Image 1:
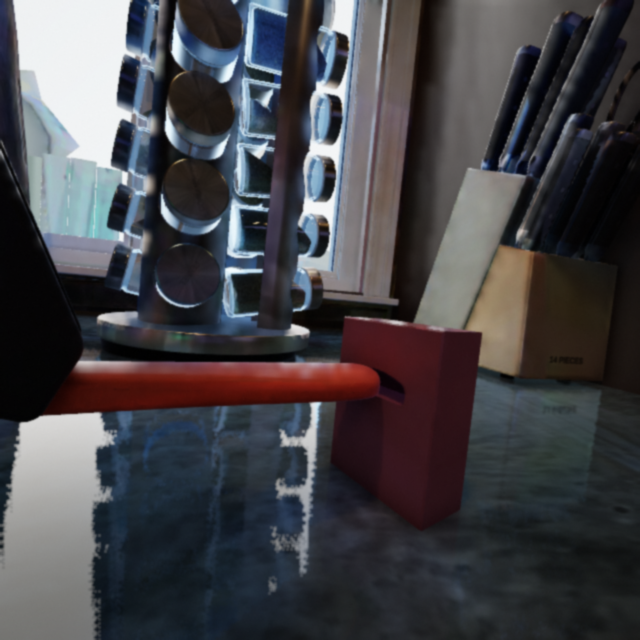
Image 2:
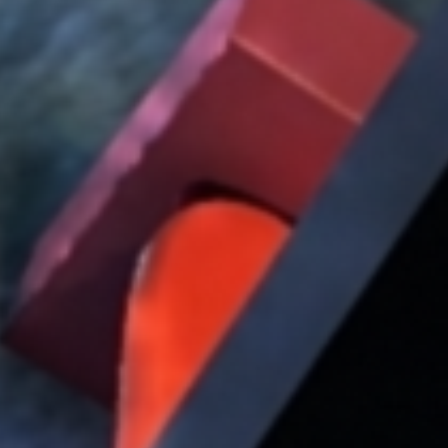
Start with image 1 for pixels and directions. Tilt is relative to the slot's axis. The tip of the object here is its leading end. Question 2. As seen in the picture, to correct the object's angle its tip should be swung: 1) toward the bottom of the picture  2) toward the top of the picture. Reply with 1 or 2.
2

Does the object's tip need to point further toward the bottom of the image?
No

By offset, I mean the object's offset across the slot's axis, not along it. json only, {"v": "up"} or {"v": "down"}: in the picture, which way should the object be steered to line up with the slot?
{"v": "down"}

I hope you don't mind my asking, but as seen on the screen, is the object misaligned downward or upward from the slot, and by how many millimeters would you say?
Upward, 1.8 mm

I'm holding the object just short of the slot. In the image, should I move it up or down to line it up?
down

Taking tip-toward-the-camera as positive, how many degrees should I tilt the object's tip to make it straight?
5 degrees

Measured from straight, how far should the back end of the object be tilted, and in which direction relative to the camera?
5°, away from the camera

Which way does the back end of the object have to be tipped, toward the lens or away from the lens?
Away from the lens

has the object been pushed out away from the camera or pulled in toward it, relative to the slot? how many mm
pushed out away from the camera, 2.2 mm
